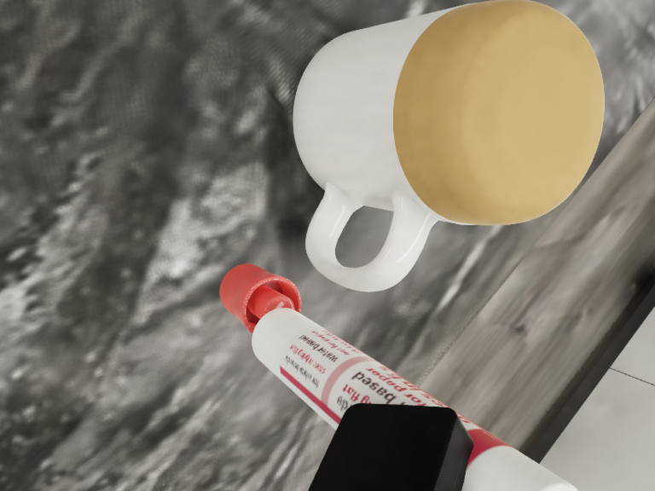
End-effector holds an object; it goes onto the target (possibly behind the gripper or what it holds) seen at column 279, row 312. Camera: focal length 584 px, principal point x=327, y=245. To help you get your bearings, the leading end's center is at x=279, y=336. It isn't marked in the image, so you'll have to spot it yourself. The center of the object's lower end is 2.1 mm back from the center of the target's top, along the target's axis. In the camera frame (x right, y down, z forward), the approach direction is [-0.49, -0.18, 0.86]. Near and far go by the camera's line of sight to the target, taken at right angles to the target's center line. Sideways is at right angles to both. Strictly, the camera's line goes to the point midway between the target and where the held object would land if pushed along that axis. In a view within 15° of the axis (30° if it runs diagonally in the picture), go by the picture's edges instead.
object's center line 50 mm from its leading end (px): x=380, y=412
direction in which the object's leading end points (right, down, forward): [-0.49, -0.18, 0.85]
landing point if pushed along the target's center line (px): x=276, y=334
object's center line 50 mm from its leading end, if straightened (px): x=380, y=411
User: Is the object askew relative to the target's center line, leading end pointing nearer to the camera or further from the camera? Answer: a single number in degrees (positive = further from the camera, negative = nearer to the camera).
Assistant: 0
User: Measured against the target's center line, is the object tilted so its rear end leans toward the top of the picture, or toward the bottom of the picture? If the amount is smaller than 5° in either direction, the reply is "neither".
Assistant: neither
